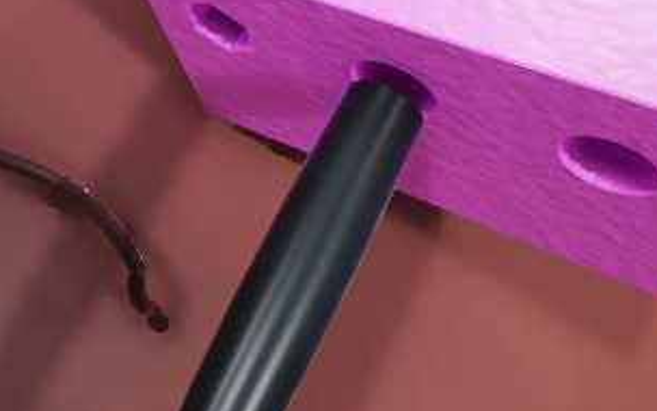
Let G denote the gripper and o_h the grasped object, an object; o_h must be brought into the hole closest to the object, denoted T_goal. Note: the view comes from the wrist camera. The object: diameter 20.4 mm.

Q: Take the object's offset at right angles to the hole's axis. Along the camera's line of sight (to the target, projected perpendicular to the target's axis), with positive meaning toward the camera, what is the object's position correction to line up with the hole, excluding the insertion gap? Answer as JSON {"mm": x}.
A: {"mm": 1.9}

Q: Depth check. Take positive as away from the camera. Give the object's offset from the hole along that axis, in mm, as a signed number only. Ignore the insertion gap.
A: +1.9
